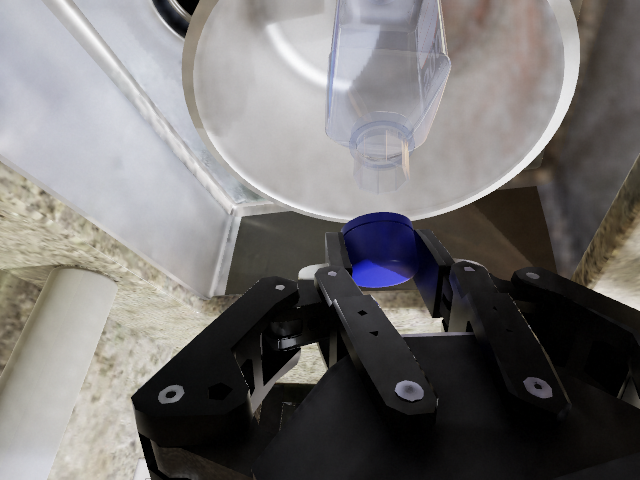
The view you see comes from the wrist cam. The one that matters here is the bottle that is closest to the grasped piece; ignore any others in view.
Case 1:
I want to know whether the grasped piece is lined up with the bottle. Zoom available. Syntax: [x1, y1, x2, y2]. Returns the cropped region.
[290, 110, 480, 300]
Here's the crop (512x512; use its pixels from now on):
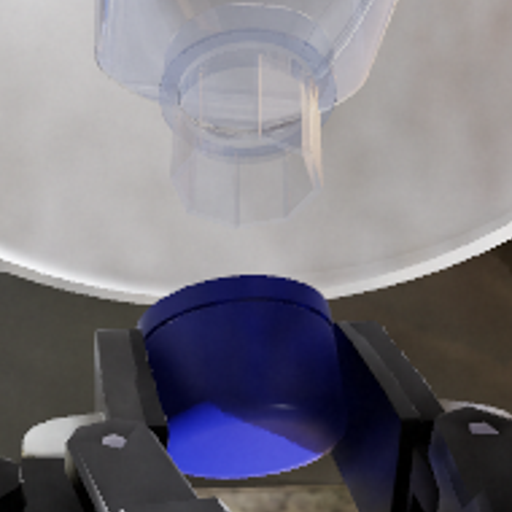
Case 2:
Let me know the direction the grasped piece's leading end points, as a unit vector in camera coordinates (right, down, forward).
[-0.05, -0.89, 0.46]
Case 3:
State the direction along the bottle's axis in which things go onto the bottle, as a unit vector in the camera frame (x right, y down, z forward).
[0.08, -0.86, 0.50]
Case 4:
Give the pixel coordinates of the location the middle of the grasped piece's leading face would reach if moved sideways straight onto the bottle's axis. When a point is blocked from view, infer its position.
(245, 311)
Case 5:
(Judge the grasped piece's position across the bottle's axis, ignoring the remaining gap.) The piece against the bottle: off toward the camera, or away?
away
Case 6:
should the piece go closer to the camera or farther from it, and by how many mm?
closer to the camera, 4.1 mm
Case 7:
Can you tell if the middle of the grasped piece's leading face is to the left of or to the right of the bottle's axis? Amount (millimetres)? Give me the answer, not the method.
2.1 mm left
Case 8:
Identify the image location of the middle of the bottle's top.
(246, 185)
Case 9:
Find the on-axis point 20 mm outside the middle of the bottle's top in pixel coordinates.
(245, 280)
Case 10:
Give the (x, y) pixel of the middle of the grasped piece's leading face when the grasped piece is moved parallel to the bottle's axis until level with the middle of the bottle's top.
(234, 200)
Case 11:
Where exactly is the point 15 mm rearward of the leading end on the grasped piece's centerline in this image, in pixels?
(243, 408)
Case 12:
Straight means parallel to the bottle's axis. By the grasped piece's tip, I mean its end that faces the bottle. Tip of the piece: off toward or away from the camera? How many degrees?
Toward, 4°
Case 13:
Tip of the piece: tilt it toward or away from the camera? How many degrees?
Away, 4°
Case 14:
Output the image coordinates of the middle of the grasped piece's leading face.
(232, 325)
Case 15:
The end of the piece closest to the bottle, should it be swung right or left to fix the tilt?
It should be swung right.
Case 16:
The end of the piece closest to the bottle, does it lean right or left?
It leans left.
